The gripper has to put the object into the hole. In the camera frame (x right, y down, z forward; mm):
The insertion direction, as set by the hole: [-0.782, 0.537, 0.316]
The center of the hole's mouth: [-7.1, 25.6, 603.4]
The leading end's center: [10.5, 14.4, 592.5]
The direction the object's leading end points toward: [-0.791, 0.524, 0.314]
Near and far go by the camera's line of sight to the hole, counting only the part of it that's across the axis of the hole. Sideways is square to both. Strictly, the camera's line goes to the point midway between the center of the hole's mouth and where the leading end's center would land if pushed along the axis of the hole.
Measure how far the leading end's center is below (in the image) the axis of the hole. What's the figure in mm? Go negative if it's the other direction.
0.8
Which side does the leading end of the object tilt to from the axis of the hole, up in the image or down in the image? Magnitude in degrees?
1° up
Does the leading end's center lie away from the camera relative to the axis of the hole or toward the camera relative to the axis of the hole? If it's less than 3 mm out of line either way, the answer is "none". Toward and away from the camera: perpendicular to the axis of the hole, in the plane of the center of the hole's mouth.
toward
